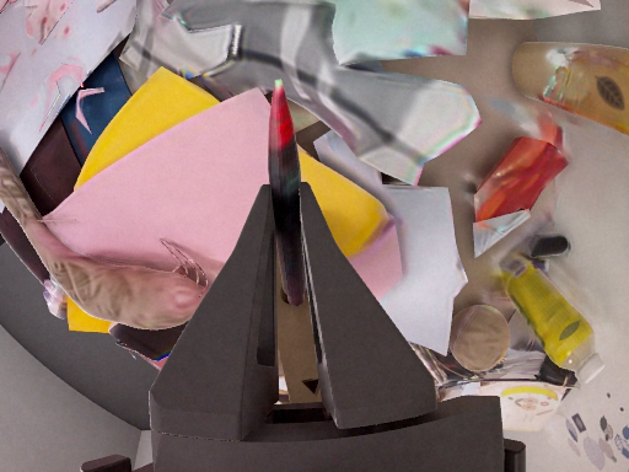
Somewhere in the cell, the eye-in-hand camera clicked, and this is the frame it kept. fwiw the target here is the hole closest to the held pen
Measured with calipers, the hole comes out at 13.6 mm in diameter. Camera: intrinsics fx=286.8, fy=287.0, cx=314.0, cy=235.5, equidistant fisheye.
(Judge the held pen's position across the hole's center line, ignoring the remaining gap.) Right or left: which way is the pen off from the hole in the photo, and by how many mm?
Right, 2.7 mm
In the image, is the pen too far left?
No
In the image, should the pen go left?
Yes
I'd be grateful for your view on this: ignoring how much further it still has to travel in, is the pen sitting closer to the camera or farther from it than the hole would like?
closer
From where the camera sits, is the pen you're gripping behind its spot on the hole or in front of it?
In front
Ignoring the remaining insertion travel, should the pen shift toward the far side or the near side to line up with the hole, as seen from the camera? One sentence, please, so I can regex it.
It should shift toward the far side.
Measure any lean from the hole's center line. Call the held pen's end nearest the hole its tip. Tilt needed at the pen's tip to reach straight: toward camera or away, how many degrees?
Away, 13°
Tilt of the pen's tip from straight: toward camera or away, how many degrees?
Toward, 13°
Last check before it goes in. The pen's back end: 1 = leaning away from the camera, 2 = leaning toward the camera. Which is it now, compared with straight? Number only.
1
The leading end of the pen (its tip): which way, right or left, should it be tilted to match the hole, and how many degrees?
Left, 4°
